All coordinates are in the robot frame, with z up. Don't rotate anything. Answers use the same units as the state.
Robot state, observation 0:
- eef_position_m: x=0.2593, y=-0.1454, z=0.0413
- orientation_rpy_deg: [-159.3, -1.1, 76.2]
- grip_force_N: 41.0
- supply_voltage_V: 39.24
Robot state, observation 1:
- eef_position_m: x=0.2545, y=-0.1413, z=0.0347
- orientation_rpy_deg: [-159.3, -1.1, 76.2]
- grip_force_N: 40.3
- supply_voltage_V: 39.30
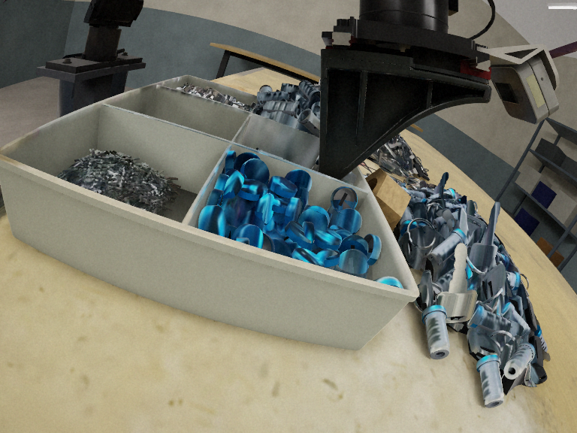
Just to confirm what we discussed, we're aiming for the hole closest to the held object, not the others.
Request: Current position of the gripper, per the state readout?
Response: x=0.2545, y=-0.1413, z=0.0347
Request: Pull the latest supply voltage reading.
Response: 39.30 V
